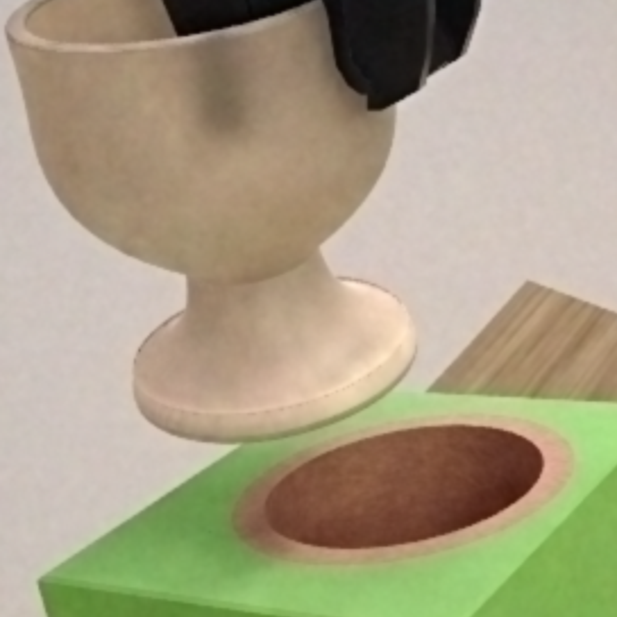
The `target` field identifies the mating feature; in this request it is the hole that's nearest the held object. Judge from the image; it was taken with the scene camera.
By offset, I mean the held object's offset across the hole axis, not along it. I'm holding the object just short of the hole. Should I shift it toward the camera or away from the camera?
I should shift it toward the camera.
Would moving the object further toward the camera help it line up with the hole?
Yes
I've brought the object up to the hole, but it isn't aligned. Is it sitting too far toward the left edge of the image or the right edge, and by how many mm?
The left edge, 15.0 mm
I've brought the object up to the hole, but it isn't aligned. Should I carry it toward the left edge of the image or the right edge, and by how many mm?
The right edge, 15.0 mm
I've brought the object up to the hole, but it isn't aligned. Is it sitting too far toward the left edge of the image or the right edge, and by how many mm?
The left edge, 15.0 mm
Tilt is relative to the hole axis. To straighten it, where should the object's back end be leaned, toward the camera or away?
It should be leaned away from the camera.
